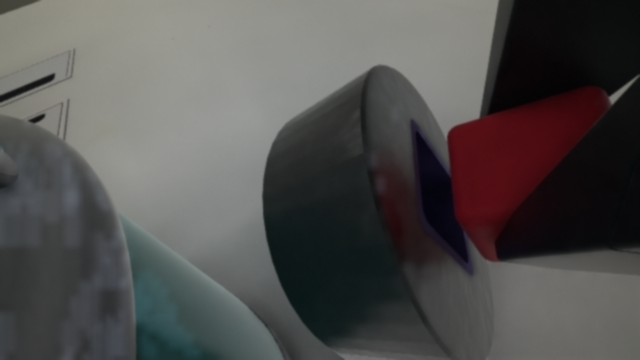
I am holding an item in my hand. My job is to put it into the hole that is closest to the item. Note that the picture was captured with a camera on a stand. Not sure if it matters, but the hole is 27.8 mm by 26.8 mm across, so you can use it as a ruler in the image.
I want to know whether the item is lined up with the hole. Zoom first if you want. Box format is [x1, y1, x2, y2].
[290, 0, 580, 290]
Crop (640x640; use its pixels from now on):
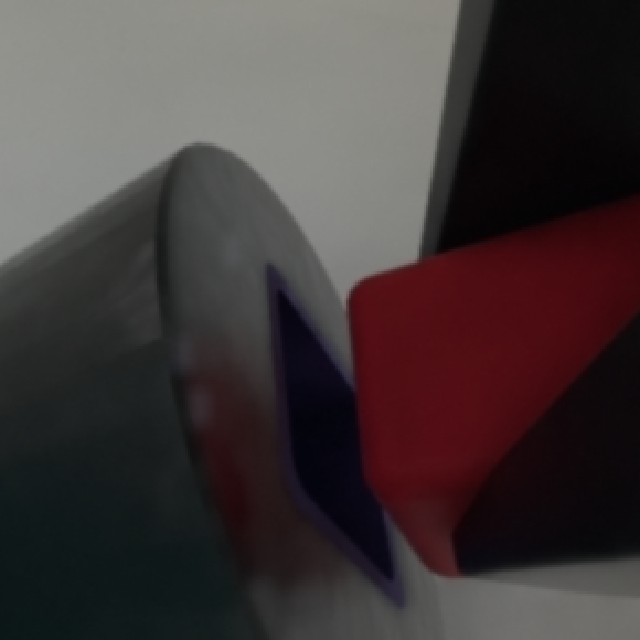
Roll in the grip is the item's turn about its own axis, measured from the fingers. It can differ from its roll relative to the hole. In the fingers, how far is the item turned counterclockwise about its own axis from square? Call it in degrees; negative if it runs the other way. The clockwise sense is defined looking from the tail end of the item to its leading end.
+1
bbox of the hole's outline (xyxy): [275, 279, 397, 589]
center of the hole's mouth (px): (336, 433)
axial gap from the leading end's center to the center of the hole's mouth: 5.0 mm
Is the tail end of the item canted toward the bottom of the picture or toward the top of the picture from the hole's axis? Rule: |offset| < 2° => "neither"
down
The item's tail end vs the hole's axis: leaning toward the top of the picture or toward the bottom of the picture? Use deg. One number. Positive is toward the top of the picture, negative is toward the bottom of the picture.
-5
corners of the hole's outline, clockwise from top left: (275, 279), (362, 403), (397, 589), (294, 482)
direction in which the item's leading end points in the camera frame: [-0.78, 0.21, 0.59]
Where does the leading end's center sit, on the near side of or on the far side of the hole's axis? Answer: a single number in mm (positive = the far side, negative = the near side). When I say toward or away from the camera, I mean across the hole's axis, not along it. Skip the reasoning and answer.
-1.4
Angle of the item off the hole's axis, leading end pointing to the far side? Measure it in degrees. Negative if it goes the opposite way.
-1
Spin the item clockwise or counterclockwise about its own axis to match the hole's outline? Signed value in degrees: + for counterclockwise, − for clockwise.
-3
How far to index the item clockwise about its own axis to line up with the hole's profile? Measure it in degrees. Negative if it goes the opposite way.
+3
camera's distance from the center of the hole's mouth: 7.5 cm
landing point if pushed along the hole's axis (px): (336, 445)
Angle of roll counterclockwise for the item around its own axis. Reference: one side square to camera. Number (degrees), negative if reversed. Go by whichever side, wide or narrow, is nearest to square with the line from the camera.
-29
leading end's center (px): (383, 433)
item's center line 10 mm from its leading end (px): (494, 416)
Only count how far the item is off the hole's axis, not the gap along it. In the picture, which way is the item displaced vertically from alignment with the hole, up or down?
Down
